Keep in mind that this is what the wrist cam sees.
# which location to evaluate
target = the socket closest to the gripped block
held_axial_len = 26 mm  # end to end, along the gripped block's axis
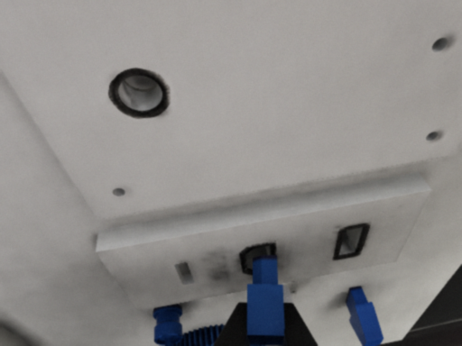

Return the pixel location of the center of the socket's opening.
(259, 260)
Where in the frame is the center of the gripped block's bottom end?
(264, 263)
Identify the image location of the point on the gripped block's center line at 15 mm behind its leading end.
(265, 304)
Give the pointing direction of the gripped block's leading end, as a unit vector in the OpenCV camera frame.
[0.04, -0.83, 0.56]
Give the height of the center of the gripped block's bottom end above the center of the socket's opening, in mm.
3.1
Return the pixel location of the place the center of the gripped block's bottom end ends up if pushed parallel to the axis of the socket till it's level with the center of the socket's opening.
(263, 256)
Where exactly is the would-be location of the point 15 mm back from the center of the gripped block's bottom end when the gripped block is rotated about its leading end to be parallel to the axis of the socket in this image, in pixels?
(274, 301)
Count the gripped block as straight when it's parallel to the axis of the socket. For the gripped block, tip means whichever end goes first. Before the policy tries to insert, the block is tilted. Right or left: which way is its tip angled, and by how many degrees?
Right, 13 degrees
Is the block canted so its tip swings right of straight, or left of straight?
Right
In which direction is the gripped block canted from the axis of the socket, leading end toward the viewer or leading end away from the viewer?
toward
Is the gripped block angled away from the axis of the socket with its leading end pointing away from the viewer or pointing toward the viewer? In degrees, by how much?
9° toward
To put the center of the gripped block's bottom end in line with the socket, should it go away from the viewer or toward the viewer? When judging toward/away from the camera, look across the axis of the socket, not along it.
away
